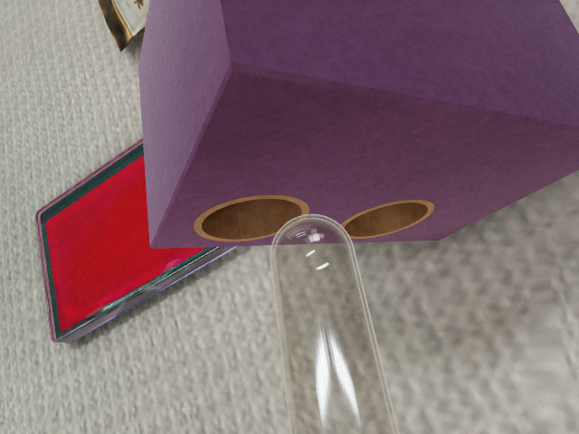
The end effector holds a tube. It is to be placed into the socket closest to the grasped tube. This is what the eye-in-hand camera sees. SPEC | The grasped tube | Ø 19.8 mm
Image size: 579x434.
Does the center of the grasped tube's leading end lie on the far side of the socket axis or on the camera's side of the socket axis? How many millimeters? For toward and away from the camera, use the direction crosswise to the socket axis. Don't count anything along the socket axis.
0.2 mm to the camera's side

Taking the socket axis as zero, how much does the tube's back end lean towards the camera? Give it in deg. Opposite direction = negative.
11

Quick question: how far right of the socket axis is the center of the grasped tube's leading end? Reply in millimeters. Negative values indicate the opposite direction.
12.9

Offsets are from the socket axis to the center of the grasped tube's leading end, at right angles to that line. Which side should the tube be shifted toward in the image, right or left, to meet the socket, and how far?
Left, 12.9 mm

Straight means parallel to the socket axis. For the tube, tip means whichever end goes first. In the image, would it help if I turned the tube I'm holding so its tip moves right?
No

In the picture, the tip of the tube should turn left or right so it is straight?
left

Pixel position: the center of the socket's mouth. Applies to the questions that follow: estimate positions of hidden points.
[252, 221]

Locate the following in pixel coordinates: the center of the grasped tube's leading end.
[305, 220]

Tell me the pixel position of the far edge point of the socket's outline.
[258, 236]

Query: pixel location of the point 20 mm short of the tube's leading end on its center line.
[319, 296]

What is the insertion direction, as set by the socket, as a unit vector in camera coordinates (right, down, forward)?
[-0.18, -0.91, 0.36]

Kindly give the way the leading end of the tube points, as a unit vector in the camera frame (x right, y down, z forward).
[-0.13, -0.83, 0.54]

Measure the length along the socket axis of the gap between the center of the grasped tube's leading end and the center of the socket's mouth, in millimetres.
2.7

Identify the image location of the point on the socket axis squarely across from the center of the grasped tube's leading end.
[254, 230]

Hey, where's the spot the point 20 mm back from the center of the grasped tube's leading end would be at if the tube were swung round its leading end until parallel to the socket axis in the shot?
[322, 300]

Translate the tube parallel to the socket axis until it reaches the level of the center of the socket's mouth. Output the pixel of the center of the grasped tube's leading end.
[303, 211]

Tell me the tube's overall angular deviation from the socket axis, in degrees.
11
